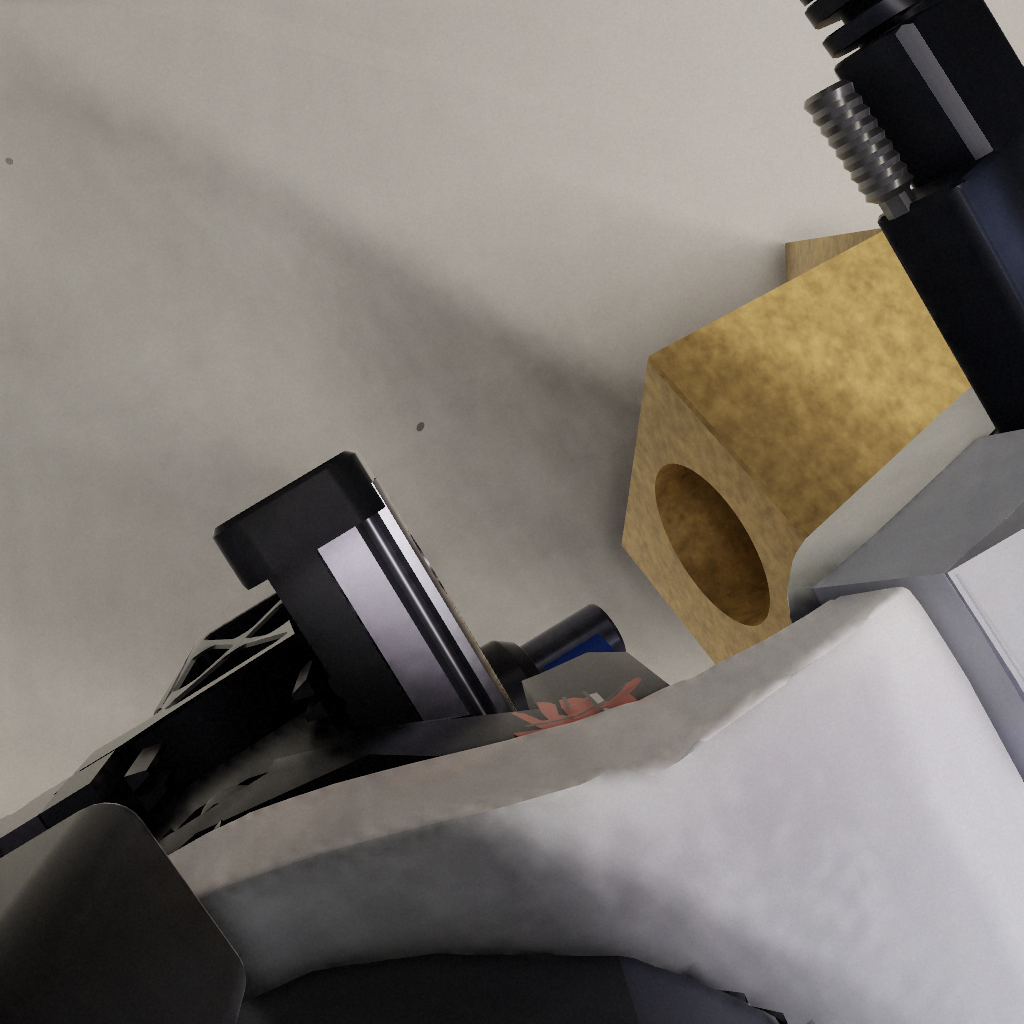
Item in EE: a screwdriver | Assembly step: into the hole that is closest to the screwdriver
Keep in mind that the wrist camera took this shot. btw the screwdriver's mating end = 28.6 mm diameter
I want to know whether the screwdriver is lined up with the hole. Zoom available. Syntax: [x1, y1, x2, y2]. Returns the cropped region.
[530, 430, 860, 760]
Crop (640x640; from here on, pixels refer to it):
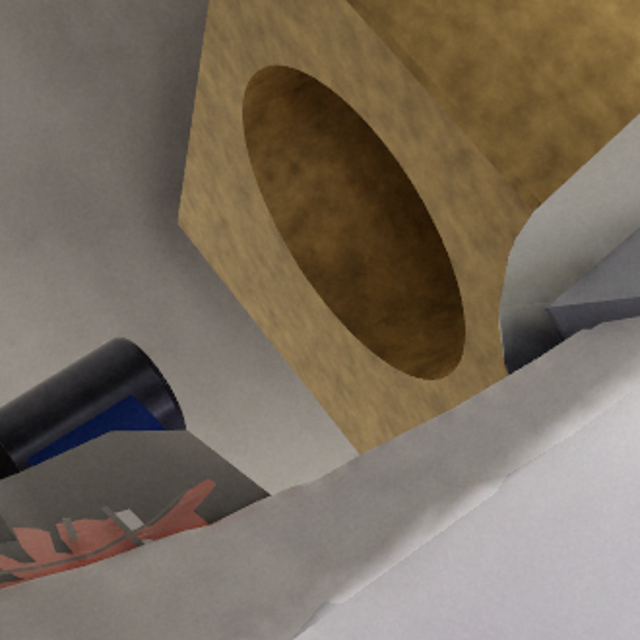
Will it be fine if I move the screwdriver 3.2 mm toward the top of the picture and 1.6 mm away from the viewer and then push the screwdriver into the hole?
Yes. It's already straight, so go ahead.
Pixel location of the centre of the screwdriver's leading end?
[150, 388]
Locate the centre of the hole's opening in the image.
[348, 224]
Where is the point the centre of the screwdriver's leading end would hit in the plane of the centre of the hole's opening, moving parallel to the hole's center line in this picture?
[374, 252]
